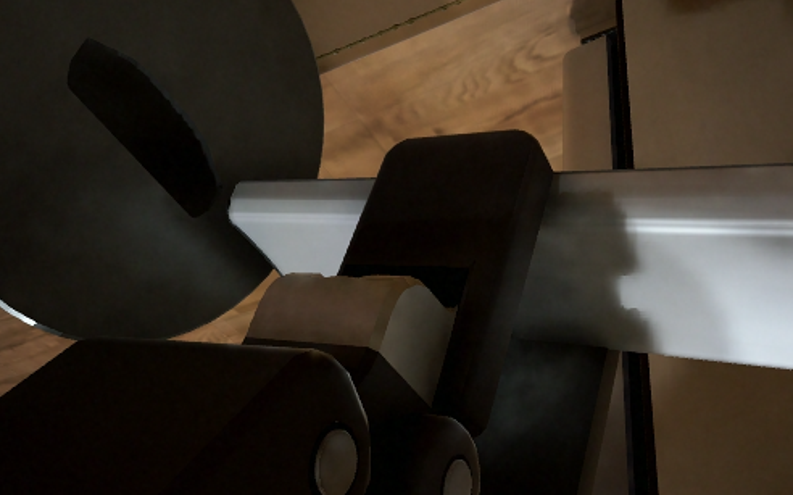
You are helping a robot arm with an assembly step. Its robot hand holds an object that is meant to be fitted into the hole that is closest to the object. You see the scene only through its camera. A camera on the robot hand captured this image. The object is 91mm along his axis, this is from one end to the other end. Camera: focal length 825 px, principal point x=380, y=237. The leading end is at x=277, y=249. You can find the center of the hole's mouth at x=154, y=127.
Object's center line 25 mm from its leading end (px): x=397, y=254
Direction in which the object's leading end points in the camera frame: [-0.81, -0.02, 0.58]
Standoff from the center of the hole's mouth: 5.7 mm
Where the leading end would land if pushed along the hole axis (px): x=258, y=244
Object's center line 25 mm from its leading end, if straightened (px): x=376, y=275
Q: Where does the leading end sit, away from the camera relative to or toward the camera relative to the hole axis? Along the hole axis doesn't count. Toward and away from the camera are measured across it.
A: Away
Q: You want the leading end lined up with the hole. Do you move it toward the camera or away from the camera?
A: Toward
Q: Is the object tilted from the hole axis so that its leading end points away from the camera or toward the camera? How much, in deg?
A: 9° toward
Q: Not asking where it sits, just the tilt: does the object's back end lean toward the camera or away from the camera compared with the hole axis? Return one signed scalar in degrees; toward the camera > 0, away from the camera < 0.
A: -9
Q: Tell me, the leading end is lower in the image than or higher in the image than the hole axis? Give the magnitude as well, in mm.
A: 15.7 mm lower
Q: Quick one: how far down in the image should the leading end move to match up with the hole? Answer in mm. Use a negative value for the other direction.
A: -15.7
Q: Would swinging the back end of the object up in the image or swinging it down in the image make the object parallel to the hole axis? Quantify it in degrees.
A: 8° down
